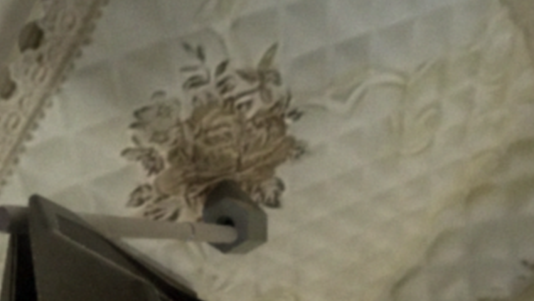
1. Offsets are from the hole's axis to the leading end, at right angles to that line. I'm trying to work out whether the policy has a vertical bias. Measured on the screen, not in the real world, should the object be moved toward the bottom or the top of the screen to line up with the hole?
Top

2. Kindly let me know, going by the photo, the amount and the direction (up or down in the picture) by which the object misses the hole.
Down, 4 mm

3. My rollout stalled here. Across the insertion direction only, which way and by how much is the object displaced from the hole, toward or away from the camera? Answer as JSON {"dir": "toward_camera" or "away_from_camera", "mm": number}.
{"dir": "toward_camera", "mm": 4}

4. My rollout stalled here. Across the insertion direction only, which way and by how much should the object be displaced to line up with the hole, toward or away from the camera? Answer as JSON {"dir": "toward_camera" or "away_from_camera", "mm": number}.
{"dir": "away_from_camera", "mm": 4}

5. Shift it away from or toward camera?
Away
